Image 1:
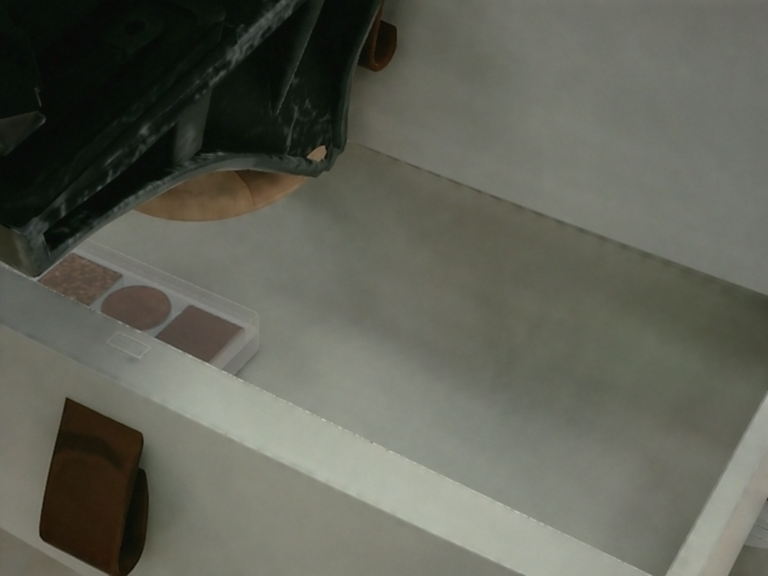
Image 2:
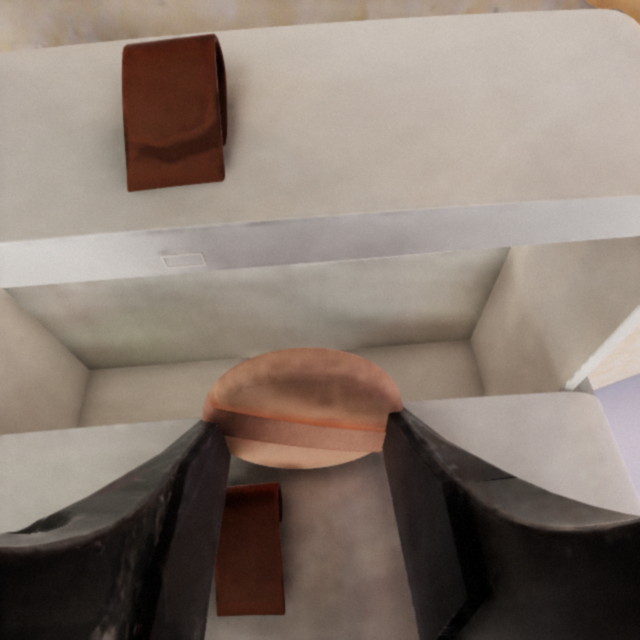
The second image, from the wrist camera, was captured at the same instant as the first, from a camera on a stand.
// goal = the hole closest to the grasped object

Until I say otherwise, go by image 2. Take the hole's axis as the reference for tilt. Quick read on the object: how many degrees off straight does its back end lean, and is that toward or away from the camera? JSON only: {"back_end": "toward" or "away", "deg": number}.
{"back_end": "toward", "deg": 9}
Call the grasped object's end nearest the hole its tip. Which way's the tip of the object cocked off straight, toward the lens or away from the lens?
Away
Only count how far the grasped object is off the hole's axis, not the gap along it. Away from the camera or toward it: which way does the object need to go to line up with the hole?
toward
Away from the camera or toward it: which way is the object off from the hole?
away
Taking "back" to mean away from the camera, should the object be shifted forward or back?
forward
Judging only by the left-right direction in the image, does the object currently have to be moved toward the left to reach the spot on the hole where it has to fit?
Yes
